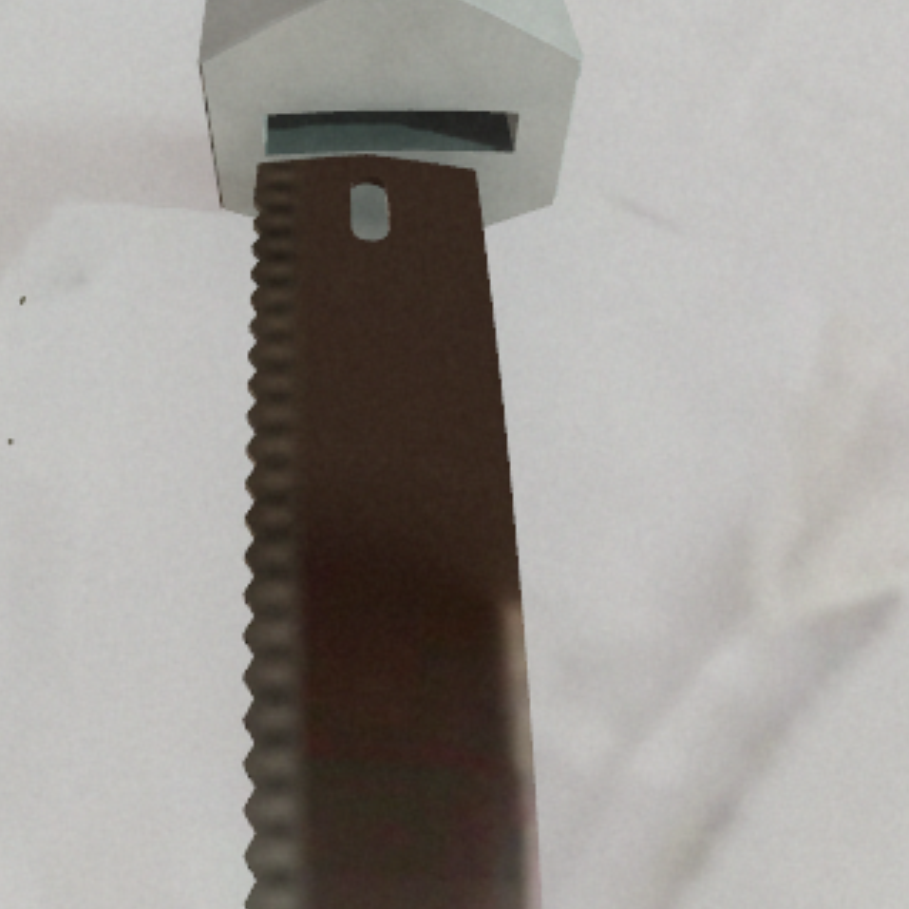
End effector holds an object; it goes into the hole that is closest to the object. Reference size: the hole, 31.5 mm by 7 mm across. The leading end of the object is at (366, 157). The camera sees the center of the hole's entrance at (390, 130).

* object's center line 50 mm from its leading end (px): (380, 476)
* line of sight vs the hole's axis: 35 degrees
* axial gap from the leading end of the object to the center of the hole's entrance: 9 mm
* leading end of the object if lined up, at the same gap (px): (394, 169)
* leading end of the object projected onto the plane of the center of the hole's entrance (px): (364, 119)
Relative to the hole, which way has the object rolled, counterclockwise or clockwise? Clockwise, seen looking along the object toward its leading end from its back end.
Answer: clockwise
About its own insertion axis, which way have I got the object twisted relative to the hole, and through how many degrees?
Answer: Clockwise, through 4 degrees.
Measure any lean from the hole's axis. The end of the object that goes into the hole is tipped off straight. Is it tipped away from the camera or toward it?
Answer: toward
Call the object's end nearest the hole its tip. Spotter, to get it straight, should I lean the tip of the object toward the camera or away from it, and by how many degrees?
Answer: Away from the camera, 3°
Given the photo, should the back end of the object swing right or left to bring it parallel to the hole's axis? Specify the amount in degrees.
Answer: right, 1 degree
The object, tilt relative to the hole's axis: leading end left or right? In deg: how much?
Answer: right, 1 degree
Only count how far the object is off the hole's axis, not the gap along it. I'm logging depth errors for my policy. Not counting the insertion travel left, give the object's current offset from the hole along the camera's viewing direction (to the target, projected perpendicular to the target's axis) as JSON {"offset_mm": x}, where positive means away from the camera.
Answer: {"offset_mm": -2}
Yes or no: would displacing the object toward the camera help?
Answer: No
